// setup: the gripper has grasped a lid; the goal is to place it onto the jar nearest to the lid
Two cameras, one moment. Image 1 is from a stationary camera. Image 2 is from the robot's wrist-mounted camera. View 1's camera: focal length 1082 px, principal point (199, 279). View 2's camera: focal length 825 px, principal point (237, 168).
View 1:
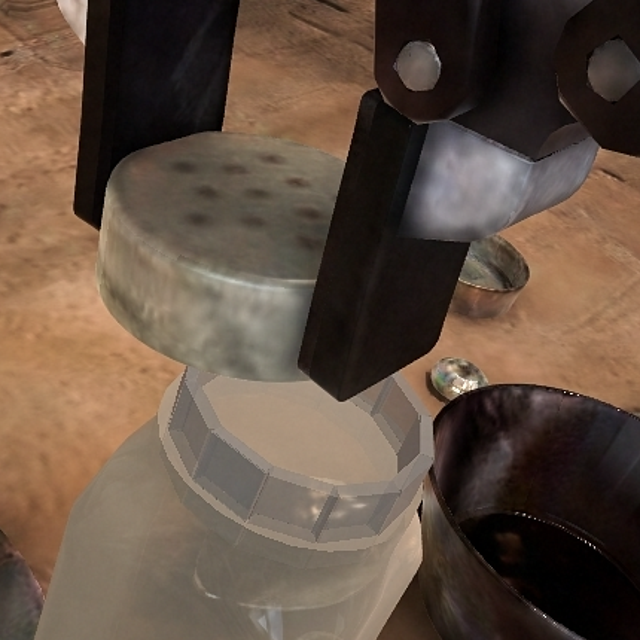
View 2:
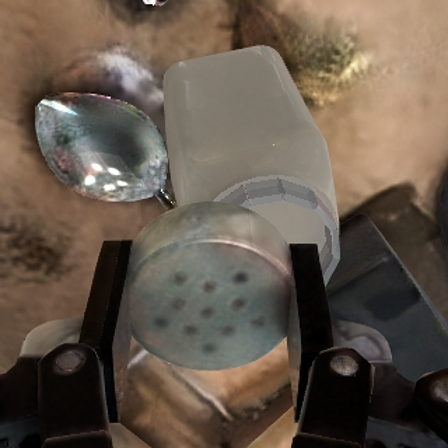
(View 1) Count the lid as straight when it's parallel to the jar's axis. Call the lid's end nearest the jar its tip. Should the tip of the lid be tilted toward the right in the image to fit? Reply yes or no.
no
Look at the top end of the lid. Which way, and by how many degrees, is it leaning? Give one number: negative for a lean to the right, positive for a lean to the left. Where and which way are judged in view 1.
+6.7°
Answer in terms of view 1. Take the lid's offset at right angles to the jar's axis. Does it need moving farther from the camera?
No.
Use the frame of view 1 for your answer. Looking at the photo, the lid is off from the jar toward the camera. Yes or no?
No
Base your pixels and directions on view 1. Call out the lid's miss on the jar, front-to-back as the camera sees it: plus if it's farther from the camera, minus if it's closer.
+8.9 mm
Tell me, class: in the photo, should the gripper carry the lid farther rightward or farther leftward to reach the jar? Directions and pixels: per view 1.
It should carry it farther rightward.
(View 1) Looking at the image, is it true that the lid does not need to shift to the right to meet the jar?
No
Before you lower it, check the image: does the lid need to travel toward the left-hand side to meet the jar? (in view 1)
No
